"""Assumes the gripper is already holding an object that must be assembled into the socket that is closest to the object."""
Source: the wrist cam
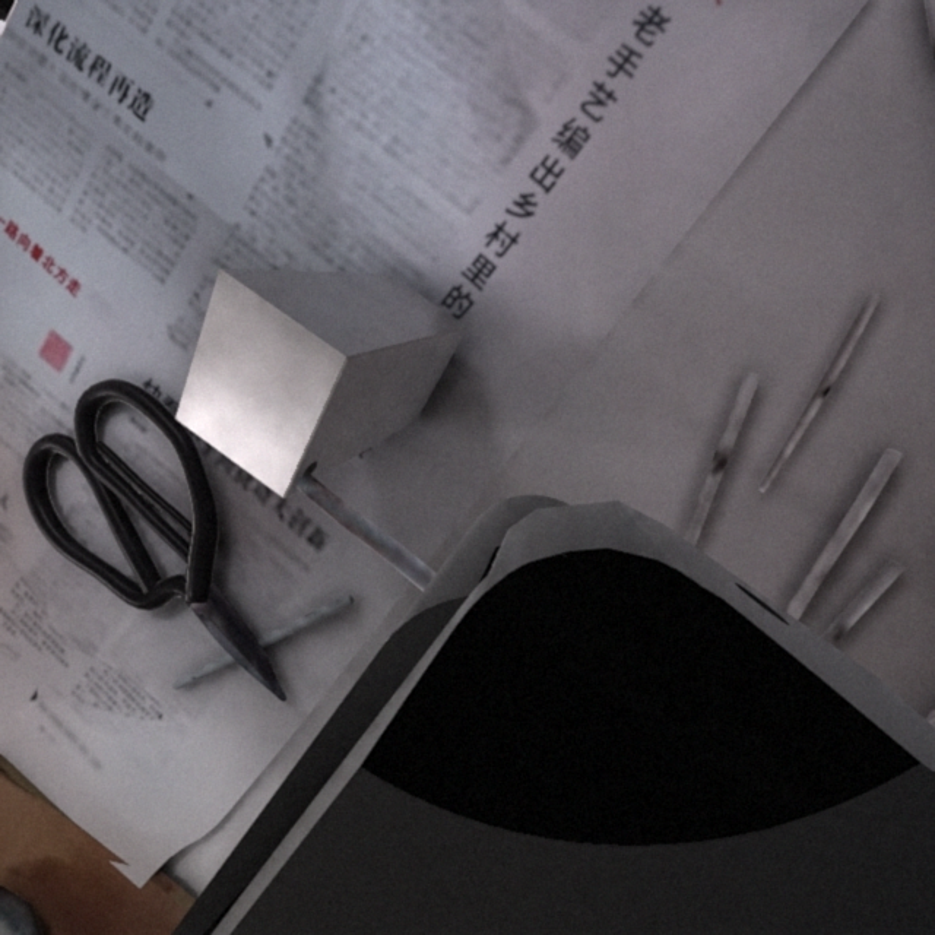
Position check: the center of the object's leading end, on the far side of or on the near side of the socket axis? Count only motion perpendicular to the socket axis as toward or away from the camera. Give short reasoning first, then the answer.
Leading end at (303, 481), socket at (309, 470)
Gap along the axis ≈ 1.3 mm
Pushed straight in, it lands at (299, 478)
Its miss has a component of 3.4 px to the near side
Scale that way ≈ 1.27 px/mm
Offset = 3.4 / 1.27 = 2.7 mm
Final answer: near side
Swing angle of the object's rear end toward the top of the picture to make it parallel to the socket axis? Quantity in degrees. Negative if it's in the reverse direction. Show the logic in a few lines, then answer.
Leading end at (303, 481)
30 mm back along its center line: (396, 554)
If it were straight, that would be at (399, 551)
The difference has a component of 4.2 px toward the bottom of the picture
At about 4.19 px/mm, that's 4.2 / 4.19 = 1.0 mm
Its rear end leans asin(1.0 / 30) = 2° that way, so its leading end points toward the top of the picture
Final answer: 2
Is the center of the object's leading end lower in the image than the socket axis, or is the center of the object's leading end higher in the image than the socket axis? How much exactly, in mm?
lower, 3.1 mm
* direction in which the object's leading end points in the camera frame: [-0.80, -0.59, 0.13]
